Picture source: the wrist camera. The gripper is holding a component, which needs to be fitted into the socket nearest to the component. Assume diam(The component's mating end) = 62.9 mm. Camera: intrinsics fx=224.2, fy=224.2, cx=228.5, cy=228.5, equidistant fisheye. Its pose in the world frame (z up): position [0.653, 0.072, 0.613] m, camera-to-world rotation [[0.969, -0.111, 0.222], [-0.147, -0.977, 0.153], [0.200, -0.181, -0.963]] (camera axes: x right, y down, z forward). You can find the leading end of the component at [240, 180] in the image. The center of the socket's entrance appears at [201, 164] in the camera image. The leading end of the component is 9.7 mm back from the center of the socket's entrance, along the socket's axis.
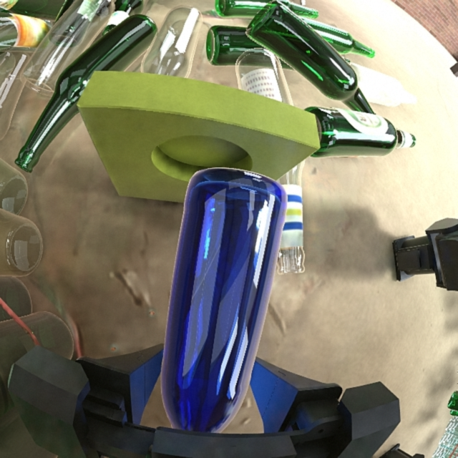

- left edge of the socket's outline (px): [152, 162]
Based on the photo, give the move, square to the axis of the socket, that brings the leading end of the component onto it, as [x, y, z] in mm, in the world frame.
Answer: [-24.5, 5.0, -2.8]
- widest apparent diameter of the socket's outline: 102 px
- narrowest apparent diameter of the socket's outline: 48 px
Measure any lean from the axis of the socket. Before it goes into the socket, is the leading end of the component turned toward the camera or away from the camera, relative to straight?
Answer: toward
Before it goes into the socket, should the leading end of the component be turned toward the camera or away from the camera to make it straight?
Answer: away
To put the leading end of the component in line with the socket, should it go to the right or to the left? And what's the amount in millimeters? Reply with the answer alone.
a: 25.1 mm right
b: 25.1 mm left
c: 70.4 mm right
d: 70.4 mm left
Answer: b
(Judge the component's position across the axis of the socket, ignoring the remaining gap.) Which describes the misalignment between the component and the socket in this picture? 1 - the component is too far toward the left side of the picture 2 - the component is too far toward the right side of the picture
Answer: 2
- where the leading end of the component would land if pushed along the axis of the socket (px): [240, 167]
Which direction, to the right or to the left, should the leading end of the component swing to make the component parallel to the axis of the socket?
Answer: left
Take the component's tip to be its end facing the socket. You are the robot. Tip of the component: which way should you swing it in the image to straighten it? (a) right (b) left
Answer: b
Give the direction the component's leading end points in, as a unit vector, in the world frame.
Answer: [0.28, 0.94, 0.20]
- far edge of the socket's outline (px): [203, 183]
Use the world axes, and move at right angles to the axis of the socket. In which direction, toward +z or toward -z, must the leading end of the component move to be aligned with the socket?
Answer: -z
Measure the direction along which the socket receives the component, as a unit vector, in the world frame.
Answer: [0.20, 0.98, 0.00]
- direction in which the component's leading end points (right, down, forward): [0.18, -0.98, 0.02]
